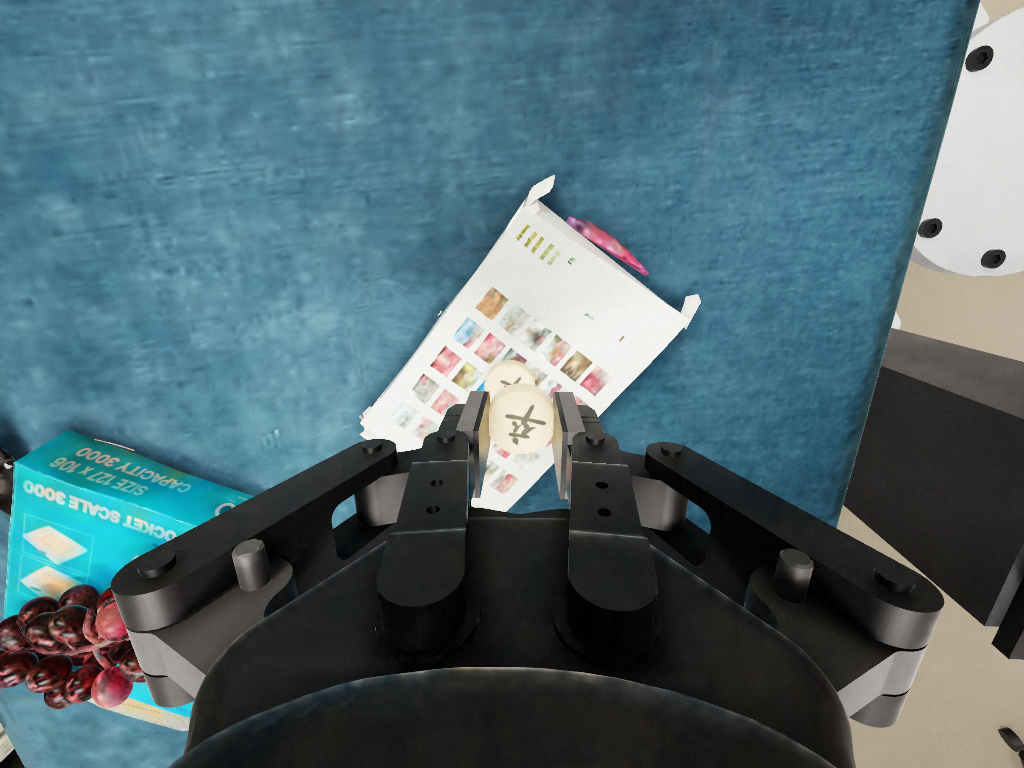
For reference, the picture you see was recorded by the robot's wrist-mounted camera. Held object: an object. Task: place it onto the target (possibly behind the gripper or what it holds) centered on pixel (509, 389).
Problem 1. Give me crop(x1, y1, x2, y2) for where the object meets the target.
crop(420, 310, 620, 510)
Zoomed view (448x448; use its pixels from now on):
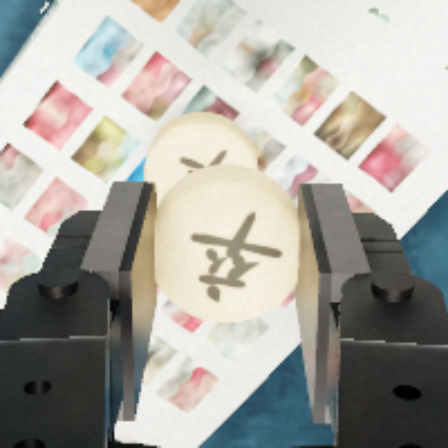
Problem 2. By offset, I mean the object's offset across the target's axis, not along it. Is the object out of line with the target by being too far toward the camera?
Yes
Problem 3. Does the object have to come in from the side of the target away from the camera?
No
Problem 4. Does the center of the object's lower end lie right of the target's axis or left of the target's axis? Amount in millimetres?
Right, 5.7 mm
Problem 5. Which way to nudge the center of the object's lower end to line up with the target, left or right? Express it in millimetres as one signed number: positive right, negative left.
-5.7
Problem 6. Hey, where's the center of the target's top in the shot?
(200, 177)
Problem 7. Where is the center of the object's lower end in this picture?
(226, 231)
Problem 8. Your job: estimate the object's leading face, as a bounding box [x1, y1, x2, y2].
[152, 161, 301, 298]
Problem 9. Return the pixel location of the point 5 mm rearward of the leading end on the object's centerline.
(226, 244)
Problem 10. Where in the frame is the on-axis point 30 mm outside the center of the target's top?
(195, 230)
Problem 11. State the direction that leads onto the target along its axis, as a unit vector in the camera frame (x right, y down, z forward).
[0.03, -0.33, 0.94]
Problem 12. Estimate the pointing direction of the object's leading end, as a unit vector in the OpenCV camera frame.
[0.03, -0.34, 0.94]
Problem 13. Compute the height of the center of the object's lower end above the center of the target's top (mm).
49.4 mm
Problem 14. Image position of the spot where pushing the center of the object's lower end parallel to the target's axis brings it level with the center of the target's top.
(229, 143)
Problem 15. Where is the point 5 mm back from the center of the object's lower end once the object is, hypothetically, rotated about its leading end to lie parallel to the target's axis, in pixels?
(226, 243)
